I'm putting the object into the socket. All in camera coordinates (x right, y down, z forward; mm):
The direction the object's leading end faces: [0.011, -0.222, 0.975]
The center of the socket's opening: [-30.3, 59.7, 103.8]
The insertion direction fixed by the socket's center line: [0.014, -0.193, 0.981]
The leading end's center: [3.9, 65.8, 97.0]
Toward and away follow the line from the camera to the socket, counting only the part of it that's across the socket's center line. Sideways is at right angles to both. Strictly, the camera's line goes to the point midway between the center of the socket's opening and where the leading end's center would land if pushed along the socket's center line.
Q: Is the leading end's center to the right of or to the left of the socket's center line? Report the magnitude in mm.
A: 34.6 mm right
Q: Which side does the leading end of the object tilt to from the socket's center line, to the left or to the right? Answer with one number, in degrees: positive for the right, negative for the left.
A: 0
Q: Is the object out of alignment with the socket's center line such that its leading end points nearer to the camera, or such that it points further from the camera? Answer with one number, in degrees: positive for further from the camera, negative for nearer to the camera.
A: -2
